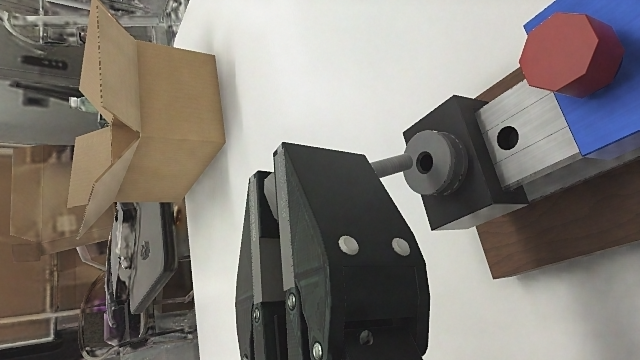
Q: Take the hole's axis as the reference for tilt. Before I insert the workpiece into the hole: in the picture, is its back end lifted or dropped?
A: Dropped
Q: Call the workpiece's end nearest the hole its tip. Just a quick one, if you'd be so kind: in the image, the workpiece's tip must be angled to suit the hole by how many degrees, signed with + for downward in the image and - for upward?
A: +14°
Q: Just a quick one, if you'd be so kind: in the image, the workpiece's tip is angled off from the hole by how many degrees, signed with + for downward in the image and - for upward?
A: -14°
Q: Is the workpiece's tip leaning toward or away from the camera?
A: It's leaning away from the camera.
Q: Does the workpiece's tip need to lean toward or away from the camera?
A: It needs to lean toward the camera.
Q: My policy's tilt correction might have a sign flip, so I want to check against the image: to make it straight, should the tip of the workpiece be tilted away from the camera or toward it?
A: The tip should be tilted toward the camera.
